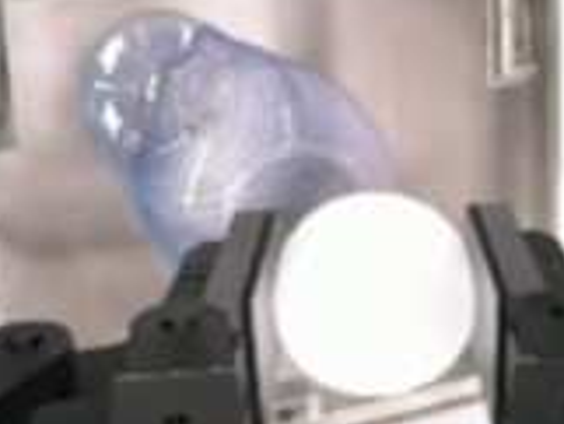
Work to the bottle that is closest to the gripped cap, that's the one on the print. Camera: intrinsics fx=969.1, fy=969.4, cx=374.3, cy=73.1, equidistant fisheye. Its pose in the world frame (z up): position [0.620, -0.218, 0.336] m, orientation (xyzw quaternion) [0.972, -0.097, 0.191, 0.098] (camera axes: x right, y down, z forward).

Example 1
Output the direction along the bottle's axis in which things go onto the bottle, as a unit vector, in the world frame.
[0.00, 0.00, -1.00]
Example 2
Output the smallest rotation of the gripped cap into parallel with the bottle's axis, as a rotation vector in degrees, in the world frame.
[1, 22, 0]
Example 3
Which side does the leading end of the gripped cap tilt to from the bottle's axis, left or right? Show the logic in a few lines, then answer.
Leading end at (374, 283)
10 mm back along its center line: (375, 310)
If it were straight, that would be at (399, 305)
The difference has a component of 23.1 px left
At about 6.11 px/mm, that's 23.1 / 6.11 = 3.8 mm
Its rear end leans asin(3.8 / 10) = 22° that way, so its leading end points right
Final answer: Right
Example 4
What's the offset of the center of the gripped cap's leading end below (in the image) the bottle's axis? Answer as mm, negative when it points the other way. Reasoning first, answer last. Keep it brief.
Leading end at (374, 283), bottle at (300, 218)
Gap along the axis ≈ 35.3 mm
Pushed straight on, it lands at (303, 220)
Its miss has a component of 2.4 px toward the bottom of the picture
Scale that way ≈ 4.9 px/mm
Offset = 2.4 / 4.9 = 0.5 mm
Final answer: 0.5
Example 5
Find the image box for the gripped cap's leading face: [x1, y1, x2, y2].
[276, 191, 471, 367]
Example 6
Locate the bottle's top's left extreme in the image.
(222, 227)
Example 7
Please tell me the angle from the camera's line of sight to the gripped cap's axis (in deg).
24°
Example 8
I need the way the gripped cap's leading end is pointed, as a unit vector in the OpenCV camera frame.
[-0.01, -0.21, 0.98]
